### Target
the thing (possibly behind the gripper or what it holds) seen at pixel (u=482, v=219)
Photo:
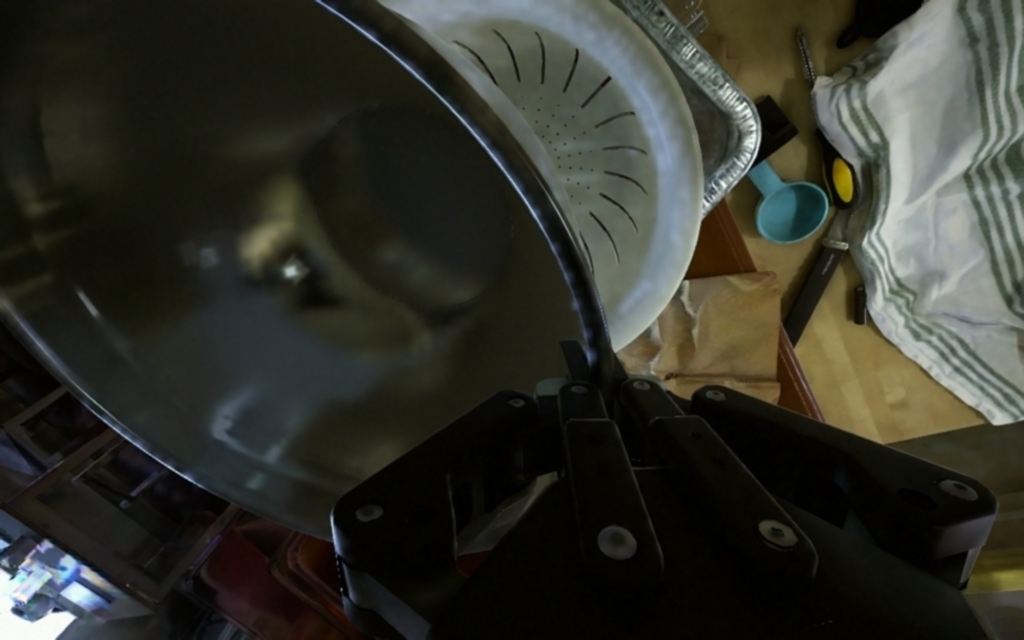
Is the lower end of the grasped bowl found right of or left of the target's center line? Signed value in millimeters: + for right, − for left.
-38.1
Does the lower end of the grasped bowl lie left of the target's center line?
yes
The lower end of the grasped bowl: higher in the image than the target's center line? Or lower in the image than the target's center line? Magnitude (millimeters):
higher, 6.7 mm
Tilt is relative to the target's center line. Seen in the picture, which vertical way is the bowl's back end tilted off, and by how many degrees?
Down, 3°
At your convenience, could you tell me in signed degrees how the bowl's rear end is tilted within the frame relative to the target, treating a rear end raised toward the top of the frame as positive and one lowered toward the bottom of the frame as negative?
-3°
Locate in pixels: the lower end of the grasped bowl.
(410, 218)
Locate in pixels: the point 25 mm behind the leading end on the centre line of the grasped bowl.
(391, 235)
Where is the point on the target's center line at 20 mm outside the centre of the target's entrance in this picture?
(473, 230)
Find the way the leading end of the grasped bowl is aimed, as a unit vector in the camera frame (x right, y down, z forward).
[0.23, -0.57, 0.79]
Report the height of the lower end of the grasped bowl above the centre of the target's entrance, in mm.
26.6 mm
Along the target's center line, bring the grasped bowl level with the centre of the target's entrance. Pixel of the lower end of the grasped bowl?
(427, 205)
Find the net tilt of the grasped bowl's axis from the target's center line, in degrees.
3°
